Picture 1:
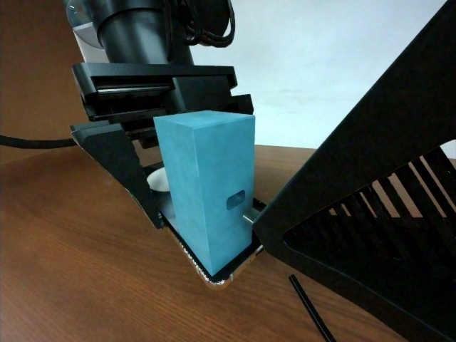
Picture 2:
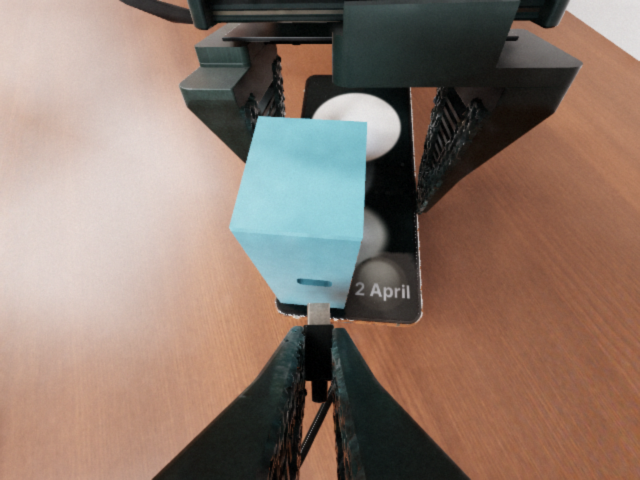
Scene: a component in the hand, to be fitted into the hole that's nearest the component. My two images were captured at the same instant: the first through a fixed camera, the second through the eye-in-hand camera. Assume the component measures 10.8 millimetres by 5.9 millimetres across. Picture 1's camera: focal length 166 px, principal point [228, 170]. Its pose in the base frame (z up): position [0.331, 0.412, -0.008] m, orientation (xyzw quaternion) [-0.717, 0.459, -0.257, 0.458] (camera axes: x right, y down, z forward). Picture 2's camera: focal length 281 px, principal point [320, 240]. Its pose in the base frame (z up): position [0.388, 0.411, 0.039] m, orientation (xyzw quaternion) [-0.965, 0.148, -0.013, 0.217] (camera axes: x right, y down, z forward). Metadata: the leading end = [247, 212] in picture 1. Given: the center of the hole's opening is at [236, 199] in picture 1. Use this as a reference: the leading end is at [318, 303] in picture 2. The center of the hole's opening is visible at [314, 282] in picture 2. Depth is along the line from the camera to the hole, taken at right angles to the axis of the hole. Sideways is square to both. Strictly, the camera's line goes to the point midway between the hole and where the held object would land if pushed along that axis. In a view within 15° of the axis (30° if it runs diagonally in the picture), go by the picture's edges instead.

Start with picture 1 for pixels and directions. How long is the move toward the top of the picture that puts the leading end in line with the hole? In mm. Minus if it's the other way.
2.2
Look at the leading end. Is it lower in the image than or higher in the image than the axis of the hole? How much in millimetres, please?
Lower, 2.2 mm
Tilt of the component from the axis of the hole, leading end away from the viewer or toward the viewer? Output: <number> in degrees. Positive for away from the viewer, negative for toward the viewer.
-9
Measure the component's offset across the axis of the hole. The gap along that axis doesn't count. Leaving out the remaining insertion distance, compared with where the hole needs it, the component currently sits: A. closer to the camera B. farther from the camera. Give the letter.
B
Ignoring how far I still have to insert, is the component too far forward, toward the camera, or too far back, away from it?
It's too far back.
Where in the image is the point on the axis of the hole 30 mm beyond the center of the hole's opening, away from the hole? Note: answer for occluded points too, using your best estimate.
[292, 235]
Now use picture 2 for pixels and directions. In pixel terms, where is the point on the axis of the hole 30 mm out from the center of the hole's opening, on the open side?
[304, 376]
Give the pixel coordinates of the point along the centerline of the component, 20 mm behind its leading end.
[319, 363]
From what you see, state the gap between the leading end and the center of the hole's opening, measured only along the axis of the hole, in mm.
5.9 mm
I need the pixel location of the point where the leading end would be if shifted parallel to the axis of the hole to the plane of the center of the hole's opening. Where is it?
[320, 287]
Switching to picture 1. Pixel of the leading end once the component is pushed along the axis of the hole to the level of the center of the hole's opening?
[239, 207]
